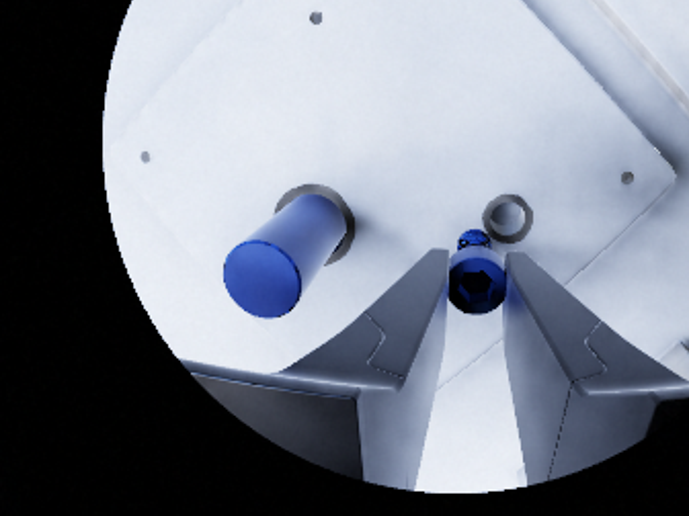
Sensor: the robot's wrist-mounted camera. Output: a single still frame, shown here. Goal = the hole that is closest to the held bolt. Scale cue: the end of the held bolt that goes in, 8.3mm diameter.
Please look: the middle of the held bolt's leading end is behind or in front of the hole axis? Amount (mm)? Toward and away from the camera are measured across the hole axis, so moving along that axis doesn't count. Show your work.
Leading end at [474, 243], hole at [507, 219]
Gap along the axis ≈ 1.1 mm
Pushed straight in, it lands at [474, 242]
Its miss has a component of 16.0 px away from the viewer
Scale that way ≈ 3.81 px/mm
Offset = 16.0 / 3.81 = 4.2 mm
So: 4.2 mm behind
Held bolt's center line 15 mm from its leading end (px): [475, 264]
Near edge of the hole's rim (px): [504, 202]
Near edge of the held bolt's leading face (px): [470, 228]
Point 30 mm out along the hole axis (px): [521, 257]
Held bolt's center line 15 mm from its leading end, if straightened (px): [476, 263]
